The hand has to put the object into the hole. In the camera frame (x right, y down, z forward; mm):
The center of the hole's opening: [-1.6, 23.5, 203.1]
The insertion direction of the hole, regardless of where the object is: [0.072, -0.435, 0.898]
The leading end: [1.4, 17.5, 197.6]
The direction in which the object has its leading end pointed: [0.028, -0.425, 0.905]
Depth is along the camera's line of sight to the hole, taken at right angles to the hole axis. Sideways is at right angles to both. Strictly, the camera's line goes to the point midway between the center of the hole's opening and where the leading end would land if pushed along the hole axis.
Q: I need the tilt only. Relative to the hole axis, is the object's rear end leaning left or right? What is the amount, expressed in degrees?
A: 2 degrees right
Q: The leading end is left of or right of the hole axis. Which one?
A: Right
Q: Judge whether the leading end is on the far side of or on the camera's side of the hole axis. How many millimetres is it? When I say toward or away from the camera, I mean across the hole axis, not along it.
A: 8.1 mm to the camera's side
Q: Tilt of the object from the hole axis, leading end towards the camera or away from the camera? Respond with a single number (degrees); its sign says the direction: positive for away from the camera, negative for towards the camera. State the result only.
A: +1
